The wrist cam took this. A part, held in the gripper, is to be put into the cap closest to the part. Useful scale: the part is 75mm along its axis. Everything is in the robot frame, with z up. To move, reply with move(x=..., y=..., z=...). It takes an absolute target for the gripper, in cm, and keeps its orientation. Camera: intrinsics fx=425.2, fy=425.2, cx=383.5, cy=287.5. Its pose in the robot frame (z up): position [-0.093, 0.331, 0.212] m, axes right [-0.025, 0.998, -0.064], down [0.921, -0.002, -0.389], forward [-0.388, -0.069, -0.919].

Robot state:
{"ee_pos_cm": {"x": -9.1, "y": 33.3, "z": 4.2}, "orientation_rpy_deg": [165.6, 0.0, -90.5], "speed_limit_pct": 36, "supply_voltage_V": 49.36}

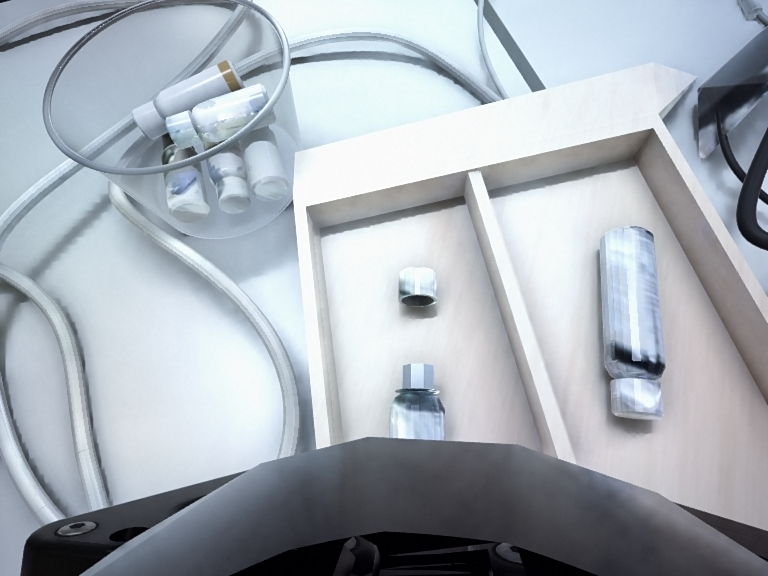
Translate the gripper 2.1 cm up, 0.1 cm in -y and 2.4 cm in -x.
move(x=-11.5, y=33.2, z=6.3)
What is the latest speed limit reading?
36%
